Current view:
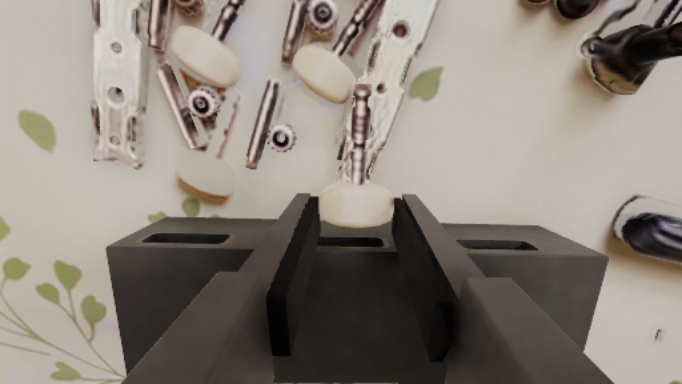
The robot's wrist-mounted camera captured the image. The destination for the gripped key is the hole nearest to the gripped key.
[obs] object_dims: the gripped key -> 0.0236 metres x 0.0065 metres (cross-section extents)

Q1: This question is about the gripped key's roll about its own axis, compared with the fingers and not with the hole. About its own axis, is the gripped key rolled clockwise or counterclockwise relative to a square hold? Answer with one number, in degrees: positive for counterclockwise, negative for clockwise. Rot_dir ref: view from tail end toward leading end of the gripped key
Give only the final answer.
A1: 1

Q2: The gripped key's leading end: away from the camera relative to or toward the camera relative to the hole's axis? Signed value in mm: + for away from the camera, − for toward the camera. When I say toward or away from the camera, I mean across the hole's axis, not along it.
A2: -0.4

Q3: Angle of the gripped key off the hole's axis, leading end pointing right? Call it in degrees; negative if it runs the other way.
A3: 0

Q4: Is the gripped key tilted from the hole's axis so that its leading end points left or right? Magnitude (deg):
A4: 0°

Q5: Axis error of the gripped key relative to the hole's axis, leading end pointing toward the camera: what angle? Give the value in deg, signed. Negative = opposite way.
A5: -7

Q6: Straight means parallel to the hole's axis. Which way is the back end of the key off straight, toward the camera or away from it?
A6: Toward the camera, by 7°.

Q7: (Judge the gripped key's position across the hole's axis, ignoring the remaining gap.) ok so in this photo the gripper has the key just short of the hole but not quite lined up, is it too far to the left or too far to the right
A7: too far to the right

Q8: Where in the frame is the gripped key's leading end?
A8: x=355, y=224

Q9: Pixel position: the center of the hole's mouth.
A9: x=345, y=241

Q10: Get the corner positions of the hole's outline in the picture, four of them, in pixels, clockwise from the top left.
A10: x=307, y=236, x=380, y=237, x=385, y=247, x=305, y=245

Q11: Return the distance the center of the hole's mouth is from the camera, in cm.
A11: 8.8 cm

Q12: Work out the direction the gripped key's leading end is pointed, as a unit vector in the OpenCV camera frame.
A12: [-0.02, 0.95, 0.32]

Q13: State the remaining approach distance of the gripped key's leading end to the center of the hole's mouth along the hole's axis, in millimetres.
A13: 6.1 mm

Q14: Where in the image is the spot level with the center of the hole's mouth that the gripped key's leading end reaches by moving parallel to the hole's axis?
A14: x=354, y=242

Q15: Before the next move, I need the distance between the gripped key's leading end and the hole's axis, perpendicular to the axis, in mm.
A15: 3.0
